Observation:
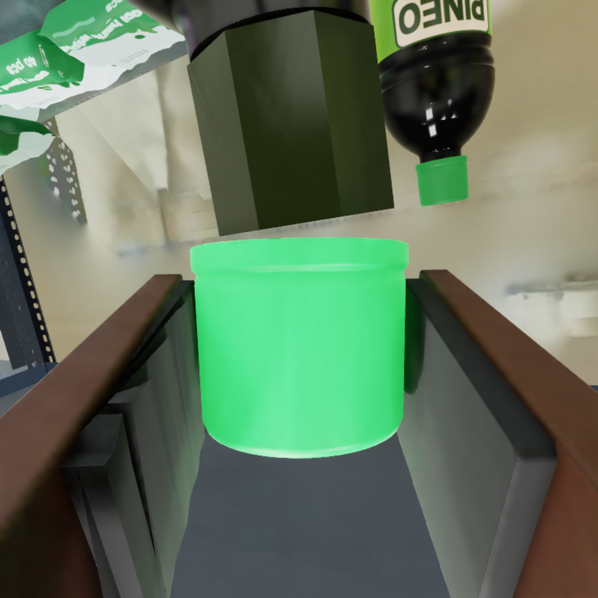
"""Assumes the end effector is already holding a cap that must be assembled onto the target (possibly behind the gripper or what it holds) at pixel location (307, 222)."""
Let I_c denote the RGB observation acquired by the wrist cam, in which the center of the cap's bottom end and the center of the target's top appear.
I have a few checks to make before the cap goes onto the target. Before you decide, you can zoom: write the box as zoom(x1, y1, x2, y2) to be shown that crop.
zoom(90, 110, 420, 440)
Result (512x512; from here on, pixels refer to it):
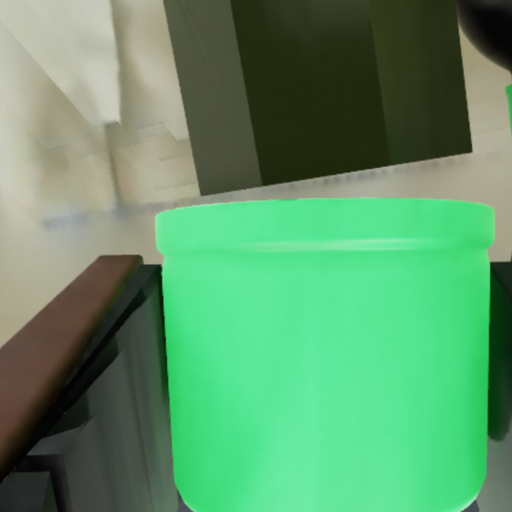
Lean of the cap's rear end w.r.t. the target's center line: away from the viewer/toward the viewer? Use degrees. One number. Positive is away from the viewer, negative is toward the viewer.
-8
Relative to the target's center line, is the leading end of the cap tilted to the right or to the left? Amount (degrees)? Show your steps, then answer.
Leading end at (324, 213)
20 mm back along its center line: (329, 427)
If it were straight, that would be at (357, 415)
The difference has a component of 28.7 px to the left
At about 10.42 px/mm, that's 28.7 / 10.42 = 2.8 mm
Its rear end leans asin(2.8 / 20) = 8° that way, so its leading end points to the right
Final answer: 8 degrees right
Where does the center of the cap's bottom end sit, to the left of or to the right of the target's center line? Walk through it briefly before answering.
Leading end at (324, 213), target at (337, 175)
Gap along the axis ≈ 3.2 mm
Pushed straight on, it lands at (318, 178)
Its miss has a component of 18.5 px to the left
Scale that way ≈ 10.96 px/mm
Offset = 18.5 / 10.96 = 1.7 mm
Final answer: Left
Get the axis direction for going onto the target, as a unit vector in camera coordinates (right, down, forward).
[-0.16, -0.97, -0.18]
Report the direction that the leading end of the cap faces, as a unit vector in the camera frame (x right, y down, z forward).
[-0.02, -1.00, -0.05]
